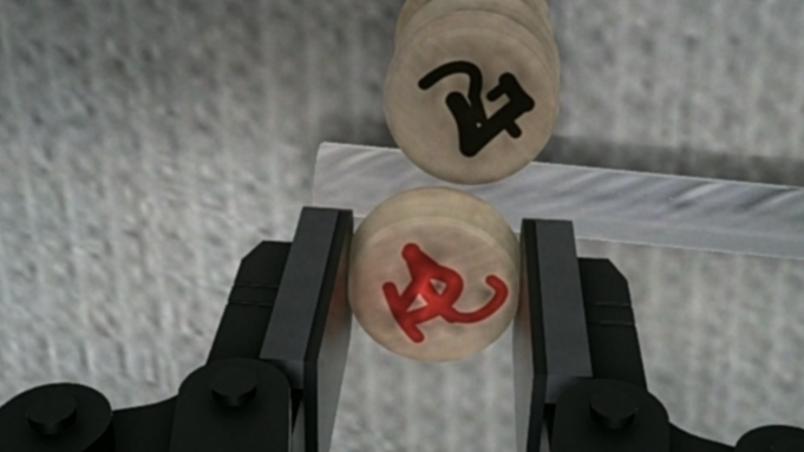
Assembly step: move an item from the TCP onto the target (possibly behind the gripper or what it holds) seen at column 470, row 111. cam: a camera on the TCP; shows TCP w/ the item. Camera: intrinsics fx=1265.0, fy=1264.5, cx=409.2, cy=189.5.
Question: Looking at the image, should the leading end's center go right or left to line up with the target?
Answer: Right
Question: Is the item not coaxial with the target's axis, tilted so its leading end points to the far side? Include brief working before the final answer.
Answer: If it were straight, the item would be seen about 27° from end-on
It's seen about 31° from end-on
Its rear end leans 31 - 27 = 4° to the far side, so its leading end points to the near side
=> No
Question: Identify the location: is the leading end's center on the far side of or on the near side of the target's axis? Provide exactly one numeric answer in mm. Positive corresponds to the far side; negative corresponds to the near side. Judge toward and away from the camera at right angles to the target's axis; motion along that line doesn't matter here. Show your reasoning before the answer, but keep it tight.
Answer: Leading end at [435, 254], target at [470, 111]
Gap along the axis ≈ 3.8 mm
Pushed straight on, it lands at [437, 242]
Its miss has a component of 132.8 px to the far side
Scale that way ≈ 6.38 px/mm
Offset = 132.8 / 6.38 = 20.8 mm
=> 20.8
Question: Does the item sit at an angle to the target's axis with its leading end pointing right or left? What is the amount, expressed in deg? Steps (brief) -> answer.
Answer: Leading end at [435, 254]
10 mm back along its center line: [433, 291]
If it were straight, that would be at [432, 287]
The difference has a component of 0.5 px right
At about 7.29 px/mm, that's 0.5 / 7.29 = 0.1 mm
Its rear end leans asin(0.1 / 10) = 1° that way, so its leading end points left
=> Left, 1°
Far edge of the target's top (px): [464, 188]
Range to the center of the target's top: 17.8 cm
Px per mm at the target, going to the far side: 6.7
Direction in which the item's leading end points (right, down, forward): [0.06, -0.47, 0.88]
